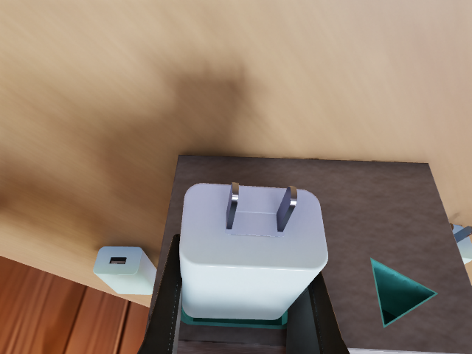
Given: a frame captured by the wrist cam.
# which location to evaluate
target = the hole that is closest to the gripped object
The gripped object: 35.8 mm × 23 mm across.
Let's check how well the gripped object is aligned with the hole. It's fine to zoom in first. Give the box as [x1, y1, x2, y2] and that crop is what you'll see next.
[110, 104, 360, 354]
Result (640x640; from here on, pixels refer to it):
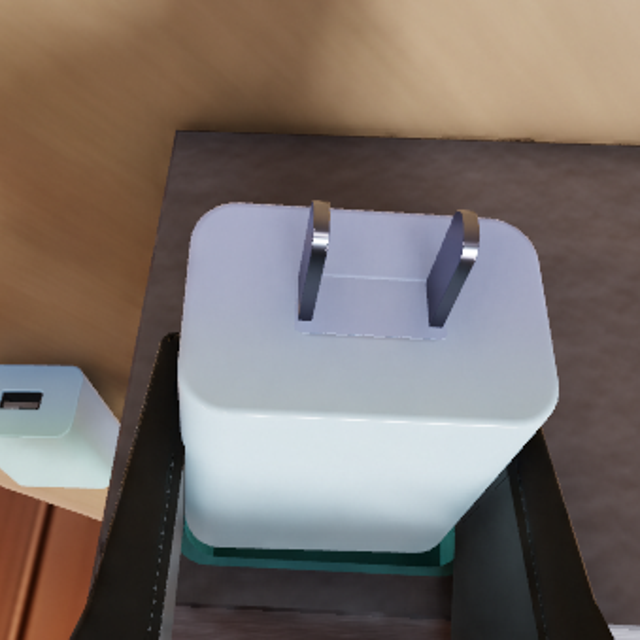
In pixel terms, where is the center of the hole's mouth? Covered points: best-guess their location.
(327, 461)
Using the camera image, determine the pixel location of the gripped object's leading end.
(318, 464)
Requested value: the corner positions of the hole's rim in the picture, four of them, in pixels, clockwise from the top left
(203, 367), (460, 378), (468, 569), (177, 554)
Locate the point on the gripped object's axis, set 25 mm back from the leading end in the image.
(340, 396)
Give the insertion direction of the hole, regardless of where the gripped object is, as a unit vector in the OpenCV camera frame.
[0.01, 0.59, 0.81]
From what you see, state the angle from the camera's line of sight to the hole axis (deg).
19
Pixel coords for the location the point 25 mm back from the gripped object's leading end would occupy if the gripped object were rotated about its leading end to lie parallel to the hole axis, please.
(315, 394)
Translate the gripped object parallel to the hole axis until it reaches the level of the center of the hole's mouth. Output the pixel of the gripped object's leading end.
(318, 487)
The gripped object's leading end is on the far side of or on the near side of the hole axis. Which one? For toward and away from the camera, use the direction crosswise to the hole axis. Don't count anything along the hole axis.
near side
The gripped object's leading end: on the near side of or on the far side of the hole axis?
near side
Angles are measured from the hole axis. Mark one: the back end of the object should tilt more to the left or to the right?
left
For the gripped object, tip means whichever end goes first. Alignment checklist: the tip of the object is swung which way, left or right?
left
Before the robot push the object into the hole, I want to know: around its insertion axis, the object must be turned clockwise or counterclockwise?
Clockwise
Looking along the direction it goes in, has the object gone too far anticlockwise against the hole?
Yes
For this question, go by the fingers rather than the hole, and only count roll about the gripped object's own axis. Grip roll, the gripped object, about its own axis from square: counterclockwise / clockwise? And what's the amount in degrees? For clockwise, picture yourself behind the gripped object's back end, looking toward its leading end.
1° clockwise
